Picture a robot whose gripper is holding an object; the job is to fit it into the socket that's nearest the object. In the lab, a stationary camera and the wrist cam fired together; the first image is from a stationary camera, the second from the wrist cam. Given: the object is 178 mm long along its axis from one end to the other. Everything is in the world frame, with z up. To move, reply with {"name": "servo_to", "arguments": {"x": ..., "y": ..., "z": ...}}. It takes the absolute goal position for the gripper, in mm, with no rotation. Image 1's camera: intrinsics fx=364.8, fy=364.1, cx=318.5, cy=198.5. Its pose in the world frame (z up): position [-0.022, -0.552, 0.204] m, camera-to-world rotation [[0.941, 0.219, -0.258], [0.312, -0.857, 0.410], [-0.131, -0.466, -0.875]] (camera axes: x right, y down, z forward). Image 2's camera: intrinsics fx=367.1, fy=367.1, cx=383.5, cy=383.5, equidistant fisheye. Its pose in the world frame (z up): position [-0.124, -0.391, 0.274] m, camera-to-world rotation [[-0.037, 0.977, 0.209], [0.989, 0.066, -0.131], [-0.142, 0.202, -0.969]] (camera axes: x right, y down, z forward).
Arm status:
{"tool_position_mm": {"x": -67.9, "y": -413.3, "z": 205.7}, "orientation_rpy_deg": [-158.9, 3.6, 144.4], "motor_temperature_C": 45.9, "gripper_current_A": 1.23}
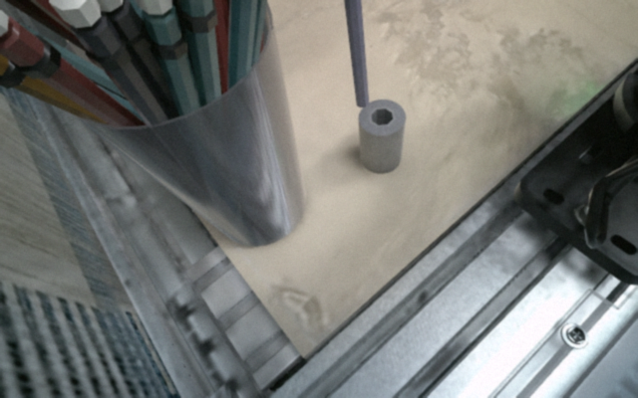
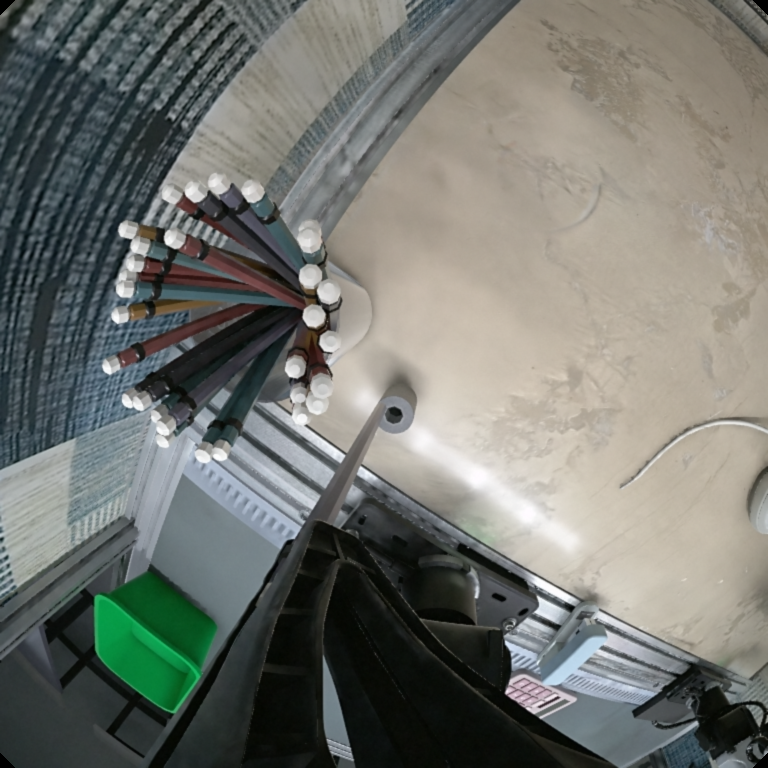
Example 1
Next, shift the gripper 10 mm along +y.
{"name": "servo_to", "arguments": {"x": -67.9, "y": -403.3, "z": 205.7}}
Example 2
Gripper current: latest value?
1.23 A
